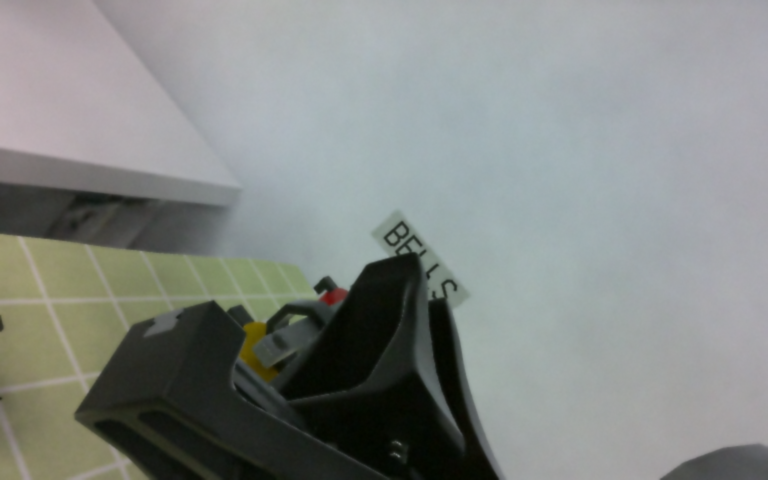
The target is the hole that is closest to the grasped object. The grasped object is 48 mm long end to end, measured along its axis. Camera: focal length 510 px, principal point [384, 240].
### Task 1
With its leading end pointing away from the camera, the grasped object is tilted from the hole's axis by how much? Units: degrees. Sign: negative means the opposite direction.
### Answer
-3

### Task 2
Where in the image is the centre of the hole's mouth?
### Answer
[280, 342]

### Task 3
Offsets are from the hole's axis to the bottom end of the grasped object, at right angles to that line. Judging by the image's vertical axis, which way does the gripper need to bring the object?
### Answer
Up

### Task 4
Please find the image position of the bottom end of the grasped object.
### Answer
[297, 354]

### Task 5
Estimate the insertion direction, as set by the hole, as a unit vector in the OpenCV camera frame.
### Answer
[-0.72, 0.65, 0.25]

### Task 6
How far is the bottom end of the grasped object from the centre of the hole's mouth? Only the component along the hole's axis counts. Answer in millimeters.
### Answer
1.9 mm

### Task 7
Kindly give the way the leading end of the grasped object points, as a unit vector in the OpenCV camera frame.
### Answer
[-0.88, 0.44, 0.20]

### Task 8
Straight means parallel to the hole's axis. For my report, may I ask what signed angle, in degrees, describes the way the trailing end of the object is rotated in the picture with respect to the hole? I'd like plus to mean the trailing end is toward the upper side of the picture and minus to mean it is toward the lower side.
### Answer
-15°

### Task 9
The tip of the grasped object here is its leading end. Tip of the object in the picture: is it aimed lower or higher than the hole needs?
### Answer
higher

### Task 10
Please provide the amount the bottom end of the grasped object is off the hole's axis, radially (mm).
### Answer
7.3
